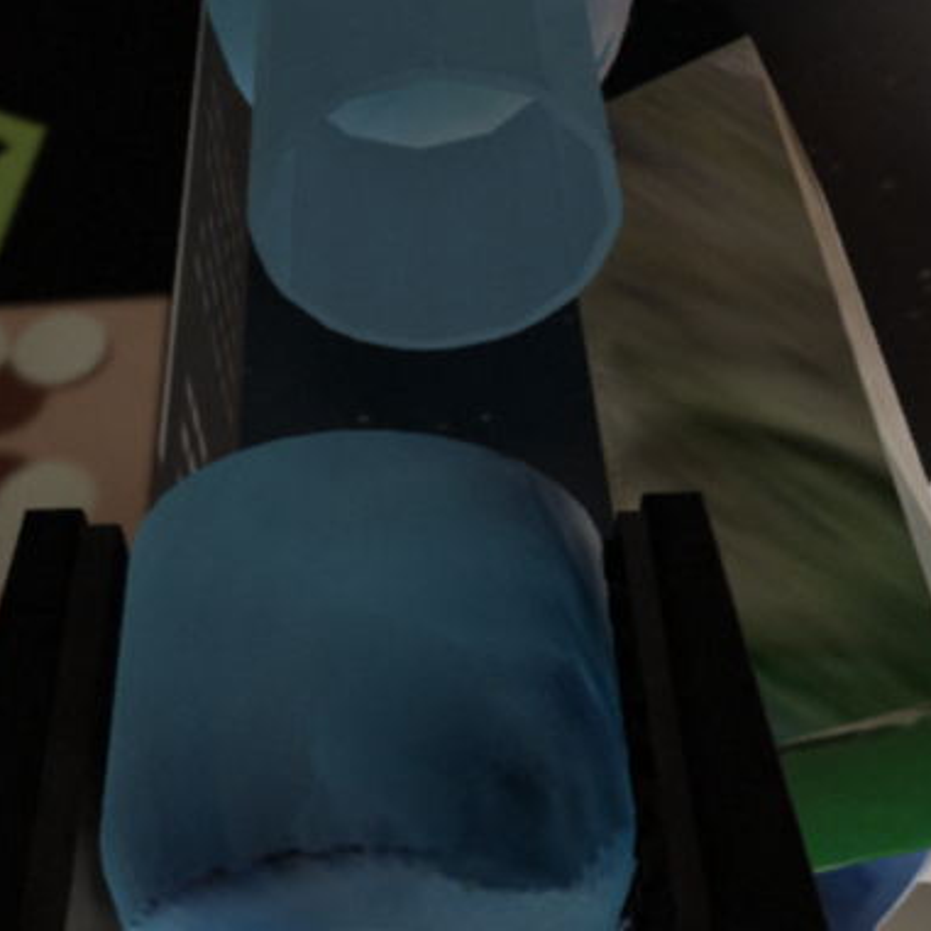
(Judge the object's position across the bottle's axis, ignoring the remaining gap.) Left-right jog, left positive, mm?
-7.1 mm

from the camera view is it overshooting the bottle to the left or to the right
to the left

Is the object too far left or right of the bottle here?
left

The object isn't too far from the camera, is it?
Yes, it is.

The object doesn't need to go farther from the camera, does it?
No, it doesn't.
